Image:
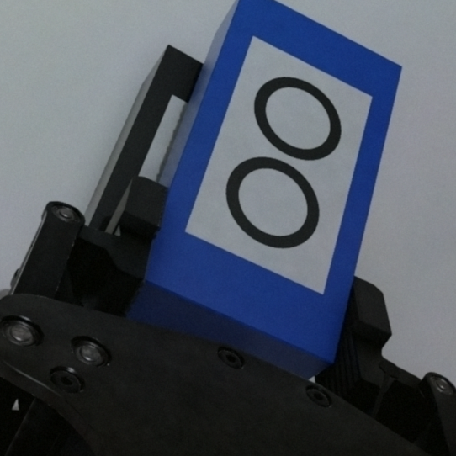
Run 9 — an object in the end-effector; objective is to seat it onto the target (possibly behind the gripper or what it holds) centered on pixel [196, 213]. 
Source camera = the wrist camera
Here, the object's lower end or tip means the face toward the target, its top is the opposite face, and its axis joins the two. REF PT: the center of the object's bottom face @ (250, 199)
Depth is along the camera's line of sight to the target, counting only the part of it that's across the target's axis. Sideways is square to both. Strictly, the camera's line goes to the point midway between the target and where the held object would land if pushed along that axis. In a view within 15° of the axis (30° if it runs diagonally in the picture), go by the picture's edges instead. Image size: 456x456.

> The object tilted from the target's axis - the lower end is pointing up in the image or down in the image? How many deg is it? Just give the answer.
3° down
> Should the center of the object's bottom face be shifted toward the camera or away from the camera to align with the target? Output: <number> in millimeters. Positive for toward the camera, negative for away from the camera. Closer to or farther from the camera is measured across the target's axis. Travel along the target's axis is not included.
8.9
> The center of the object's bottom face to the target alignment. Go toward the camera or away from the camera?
Toward
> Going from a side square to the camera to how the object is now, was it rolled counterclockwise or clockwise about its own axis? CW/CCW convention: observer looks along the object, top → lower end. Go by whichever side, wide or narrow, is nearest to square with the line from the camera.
Counterclockwise
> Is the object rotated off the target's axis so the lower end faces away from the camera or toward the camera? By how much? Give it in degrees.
0°
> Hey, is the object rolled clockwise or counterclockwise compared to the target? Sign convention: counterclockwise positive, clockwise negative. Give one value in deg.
0
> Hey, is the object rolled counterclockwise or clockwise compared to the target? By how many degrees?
0°
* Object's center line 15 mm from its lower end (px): (276, 169)
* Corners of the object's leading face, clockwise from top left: (214, 33), (363, 108), (292, 392), (109, 313)
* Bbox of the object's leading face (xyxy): [109, 33, 363, 392]
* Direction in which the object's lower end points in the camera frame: [-0.37, 0.40, 0.84]
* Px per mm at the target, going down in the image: 4.2
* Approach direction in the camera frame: [-0.42, 0.36, 0.84]
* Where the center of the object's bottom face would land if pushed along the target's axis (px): (237, 212)
